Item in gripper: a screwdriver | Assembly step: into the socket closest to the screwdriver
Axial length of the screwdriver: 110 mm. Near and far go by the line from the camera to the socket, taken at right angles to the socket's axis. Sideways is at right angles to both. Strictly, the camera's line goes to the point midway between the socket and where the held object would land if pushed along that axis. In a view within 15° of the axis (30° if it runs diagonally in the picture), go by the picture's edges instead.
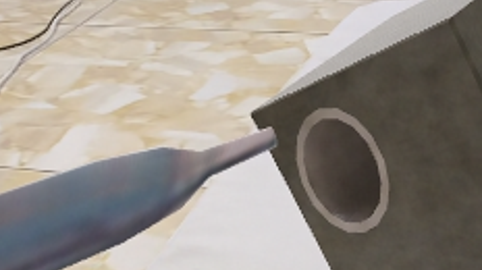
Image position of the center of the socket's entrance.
x=341, y=171
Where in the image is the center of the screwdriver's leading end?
x=273, y=137
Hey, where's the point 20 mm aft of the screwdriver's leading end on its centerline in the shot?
x=176, y=173
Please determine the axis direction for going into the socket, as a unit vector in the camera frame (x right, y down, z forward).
[0.55, -0.44, 0.71]
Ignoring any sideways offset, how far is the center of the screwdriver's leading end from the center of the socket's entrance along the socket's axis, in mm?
2.4 mm
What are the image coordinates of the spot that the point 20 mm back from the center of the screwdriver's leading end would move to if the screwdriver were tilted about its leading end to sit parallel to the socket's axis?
x=197, y=193
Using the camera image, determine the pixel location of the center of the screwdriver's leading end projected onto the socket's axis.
x=334, y=178
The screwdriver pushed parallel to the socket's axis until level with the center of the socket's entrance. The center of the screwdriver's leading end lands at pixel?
x=281, y=131
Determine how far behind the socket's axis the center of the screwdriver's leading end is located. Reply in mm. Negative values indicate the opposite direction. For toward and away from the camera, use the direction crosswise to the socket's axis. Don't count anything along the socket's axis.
3.4
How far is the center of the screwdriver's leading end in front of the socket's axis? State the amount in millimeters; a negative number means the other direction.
-3.4
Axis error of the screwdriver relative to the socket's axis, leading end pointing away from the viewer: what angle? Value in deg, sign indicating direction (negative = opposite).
-2
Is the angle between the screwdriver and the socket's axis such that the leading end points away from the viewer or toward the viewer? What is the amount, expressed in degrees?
2° toward
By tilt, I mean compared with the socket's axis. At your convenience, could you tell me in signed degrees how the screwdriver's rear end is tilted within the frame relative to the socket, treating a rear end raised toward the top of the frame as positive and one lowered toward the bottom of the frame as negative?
+10°
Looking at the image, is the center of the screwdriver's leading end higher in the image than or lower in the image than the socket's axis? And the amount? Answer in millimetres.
9.6 mm higher
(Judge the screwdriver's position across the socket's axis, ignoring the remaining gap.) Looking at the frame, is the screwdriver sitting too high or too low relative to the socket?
Too high
